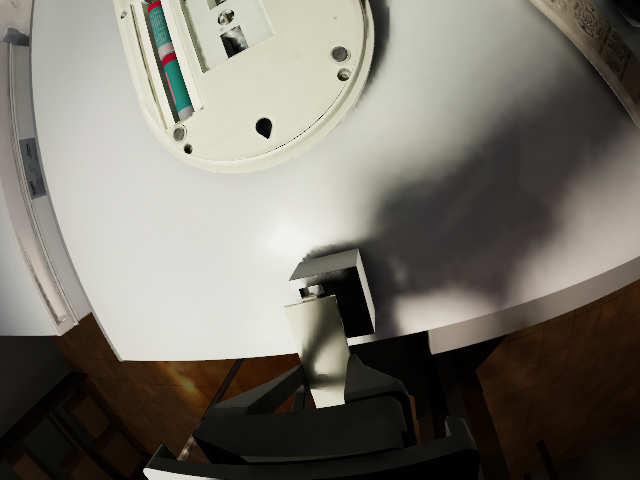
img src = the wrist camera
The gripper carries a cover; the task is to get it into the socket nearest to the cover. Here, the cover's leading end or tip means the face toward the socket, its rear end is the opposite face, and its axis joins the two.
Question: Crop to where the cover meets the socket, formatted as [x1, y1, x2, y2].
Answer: [260, 250, 360, 350]
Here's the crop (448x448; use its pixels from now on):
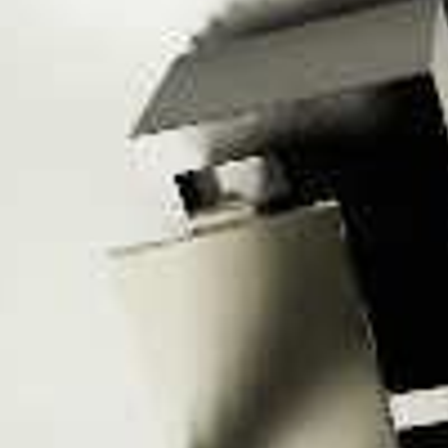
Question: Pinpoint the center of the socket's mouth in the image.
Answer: [234, 195]
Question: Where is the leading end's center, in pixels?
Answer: [234, 212]
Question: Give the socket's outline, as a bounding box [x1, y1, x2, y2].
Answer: [171, 152, 296, 236]
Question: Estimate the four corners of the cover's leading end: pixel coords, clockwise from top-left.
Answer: [196, 207], [265, 191], [272, 217], [203, 232]
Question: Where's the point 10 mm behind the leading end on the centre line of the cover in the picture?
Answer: [224, 235]
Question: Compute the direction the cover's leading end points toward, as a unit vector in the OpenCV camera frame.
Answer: [0.10, -0.09, 0.99]
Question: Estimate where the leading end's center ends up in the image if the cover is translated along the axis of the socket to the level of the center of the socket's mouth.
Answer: [244, 186]
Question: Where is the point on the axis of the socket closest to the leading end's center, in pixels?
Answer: [224, 222]
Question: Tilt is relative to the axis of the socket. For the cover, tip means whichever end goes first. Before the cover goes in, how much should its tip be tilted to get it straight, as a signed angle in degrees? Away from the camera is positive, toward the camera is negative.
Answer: -13°
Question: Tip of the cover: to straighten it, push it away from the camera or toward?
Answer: Toward
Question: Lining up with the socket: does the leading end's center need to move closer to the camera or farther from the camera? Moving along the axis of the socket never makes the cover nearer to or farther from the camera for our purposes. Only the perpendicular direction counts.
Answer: Farther
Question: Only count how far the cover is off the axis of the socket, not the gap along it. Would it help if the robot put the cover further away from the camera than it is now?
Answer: Yes
